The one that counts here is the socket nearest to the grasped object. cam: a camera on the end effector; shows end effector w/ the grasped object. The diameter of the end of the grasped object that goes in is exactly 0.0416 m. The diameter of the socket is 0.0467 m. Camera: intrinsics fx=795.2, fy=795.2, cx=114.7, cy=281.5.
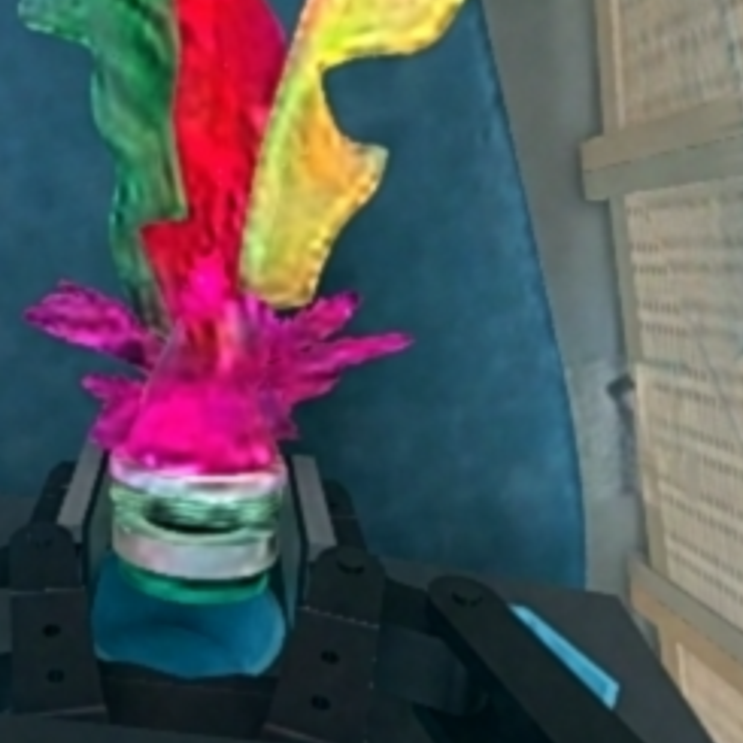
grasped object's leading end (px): (192, 572)
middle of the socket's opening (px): (175, 605)
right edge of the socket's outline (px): (274, 623)
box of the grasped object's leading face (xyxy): [118, 545, 266, 604]
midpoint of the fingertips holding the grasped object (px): (196, 496)
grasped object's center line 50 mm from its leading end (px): (201, 360)
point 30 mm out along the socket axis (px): (189, 496)
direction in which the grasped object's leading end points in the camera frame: [-0.04, 1.00, 0.03]
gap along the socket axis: 10.1 mm
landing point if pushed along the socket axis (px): (187, 607)

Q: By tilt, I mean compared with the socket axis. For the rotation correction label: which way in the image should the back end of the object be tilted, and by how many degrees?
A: Right, 5°

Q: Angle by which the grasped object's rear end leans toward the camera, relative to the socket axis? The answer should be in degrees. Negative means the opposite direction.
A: -15
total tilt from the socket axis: 16°
